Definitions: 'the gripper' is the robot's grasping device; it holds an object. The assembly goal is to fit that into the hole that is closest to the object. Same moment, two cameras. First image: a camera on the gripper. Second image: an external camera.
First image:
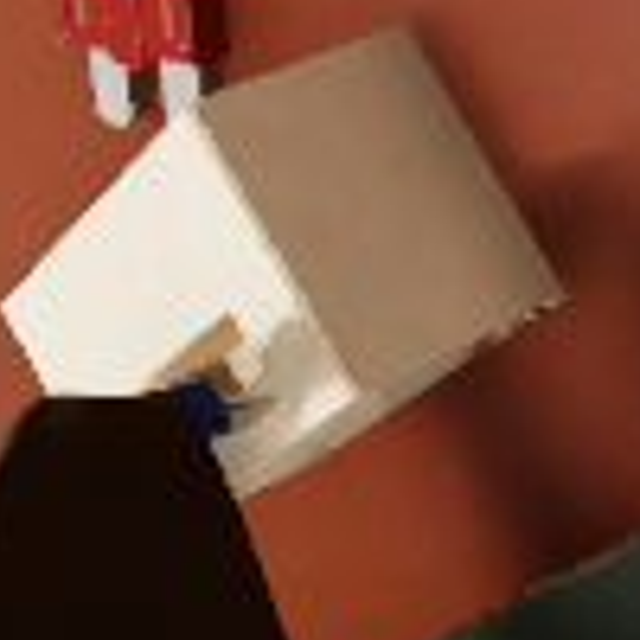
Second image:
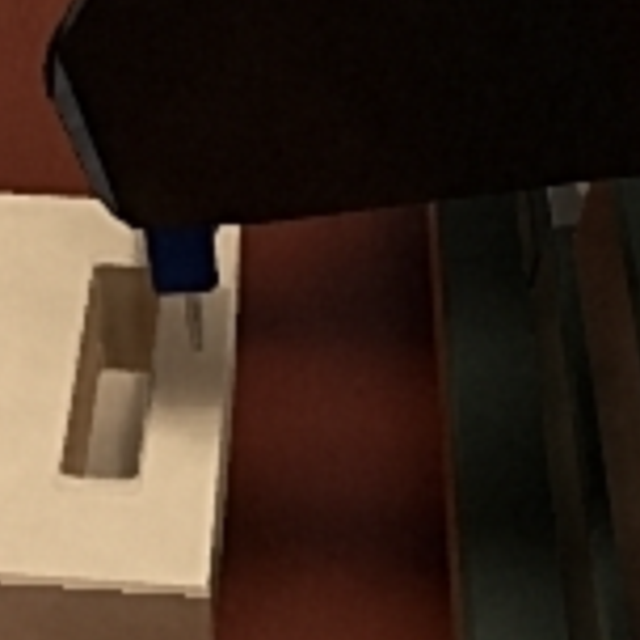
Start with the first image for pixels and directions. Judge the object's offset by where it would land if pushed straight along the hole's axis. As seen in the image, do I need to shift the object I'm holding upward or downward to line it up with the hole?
upward
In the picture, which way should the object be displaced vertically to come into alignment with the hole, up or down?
Up
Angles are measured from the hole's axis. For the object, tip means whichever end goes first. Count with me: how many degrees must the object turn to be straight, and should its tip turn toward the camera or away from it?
6 degrees, toward the camera.
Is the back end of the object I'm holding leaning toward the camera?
Yes.
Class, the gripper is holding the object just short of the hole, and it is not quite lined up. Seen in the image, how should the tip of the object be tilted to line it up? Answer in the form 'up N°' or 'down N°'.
up 8°
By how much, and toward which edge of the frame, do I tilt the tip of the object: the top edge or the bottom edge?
8° toward the top edge
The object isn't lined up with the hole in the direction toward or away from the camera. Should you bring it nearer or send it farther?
Farther
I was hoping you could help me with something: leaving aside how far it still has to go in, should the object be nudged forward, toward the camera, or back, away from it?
back
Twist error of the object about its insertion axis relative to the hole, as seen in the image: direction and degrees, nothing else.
counterclockwise 5°
